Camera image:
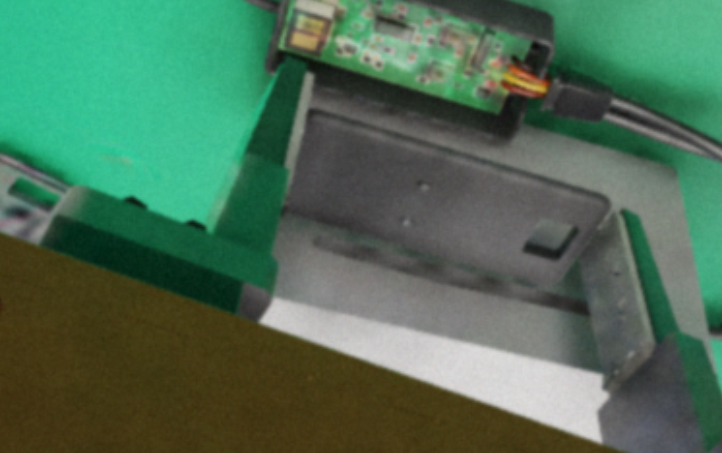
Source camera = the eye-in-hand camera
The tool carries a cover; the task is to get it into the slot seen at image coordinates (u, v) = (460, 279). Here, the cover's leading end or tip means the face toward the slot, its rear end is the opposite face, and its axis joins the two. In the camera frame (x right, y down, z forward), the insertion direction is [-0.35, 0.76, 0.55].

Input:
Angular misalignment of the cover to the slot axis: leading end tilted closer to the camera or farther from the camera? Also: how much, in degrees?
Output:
9° farther

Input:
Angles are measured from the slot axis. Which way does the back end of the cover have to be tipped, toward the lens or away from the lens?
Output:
Away from the lens

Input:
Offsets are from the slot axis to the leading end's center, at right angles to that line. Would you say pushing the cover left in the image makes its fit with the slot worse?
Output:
Yes

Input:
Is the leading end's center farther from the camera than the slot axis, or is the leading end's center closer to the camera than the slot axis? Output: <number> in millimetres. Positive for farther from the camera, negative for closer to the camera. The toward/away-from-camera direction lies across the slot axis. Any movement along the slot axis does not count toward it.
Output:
0

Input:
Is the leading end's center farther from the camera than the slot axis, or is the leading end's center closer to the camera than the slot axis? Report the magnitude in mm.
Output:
0 mm
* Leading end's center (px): [416, 248]
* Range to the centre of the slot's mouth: 22.3 cm
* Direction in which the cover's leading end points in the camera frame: [-0.35, 0.66, 0.67]
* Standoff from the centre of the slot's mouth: 3 mm
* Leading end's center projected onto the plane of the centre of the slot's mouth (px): [413, 256]
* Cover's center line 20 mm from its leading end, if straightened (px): [442, 187]
